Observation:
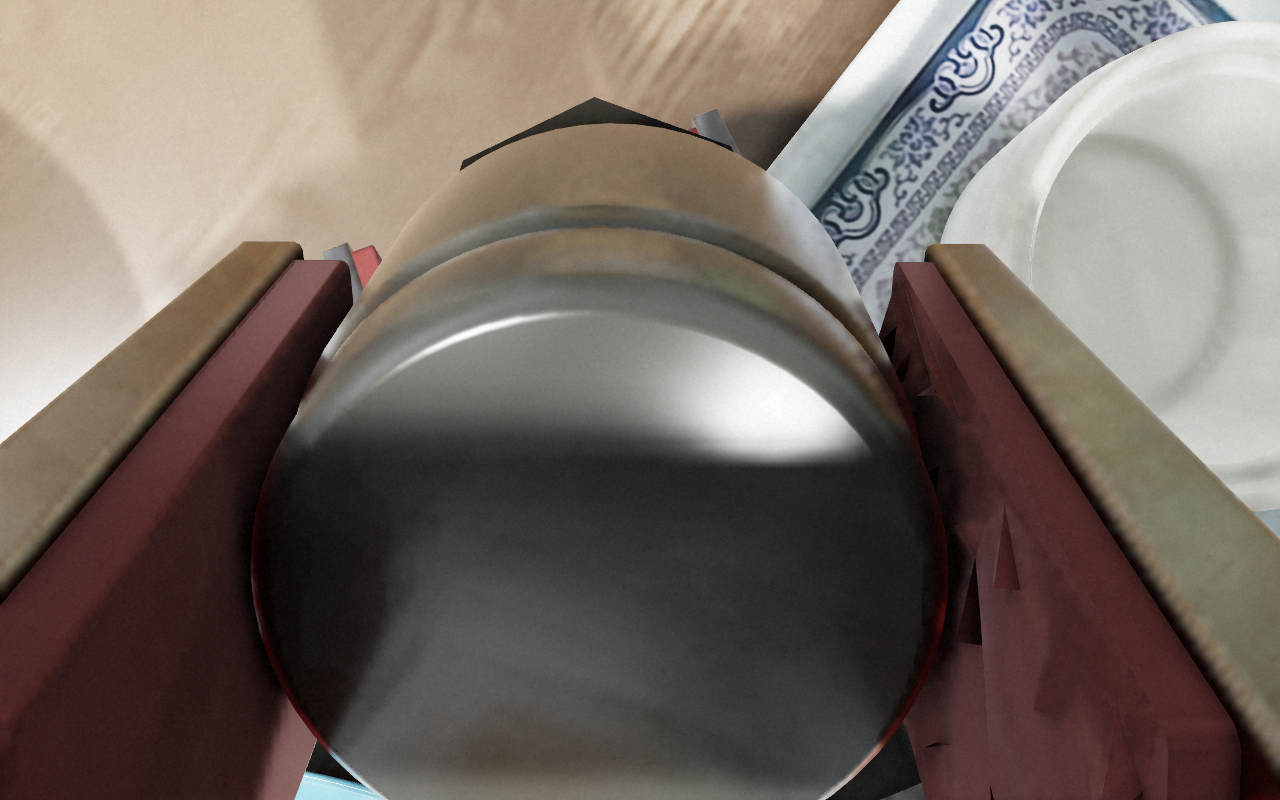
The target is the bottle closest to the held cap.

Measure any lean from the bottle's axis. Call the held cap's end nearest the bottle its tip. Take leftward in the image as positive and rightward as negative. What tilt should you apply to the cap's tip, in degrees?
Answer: 5°

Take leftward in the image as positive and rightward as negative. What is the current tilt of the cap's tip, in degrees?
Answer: -5°

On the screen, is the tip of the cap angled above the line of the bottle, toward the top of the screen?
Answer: Yes

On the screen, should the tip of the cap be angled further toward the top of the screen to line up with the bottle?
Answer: No

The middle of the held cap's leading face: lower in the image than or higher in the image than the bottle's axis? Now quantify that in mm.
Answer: 6 mm lower

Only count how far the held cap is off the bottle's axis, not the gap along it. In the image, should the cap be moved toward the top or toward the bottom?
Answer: Top

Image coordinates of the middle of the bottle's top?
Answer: (607, 286)

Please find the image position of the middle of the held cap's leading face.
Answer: (615, 375)

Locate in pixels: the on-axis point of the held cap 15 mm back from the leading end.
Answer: (607, 488)

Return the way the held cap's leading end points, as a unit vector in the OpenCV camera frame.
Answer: [0.01, -0.40, 0.92]

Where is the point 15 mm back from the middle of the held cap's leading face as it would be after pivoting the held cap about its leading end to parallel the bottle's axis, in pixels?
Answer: (635, 386)

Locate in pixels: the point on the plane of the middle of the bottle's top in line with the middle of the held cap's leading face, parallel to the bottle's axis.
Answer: (606, 371)
